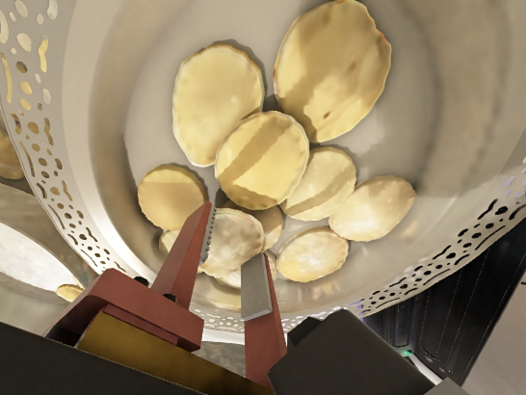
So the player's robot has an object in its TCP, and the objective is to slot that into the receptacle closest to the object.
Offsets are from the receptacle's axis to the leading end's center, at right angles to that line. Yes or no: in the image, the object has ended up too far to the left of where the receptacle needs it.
Yes
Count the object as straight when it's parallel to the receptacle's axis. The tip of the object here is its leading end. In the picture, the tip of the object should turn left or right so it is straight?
right
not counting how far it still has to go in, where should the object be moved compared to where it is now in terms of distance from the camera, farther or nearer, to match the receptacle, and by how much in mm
nearer, 27 mm
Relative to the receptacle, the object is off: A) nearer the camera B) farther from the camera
B
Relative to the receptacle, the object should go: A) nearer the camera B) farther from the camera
A
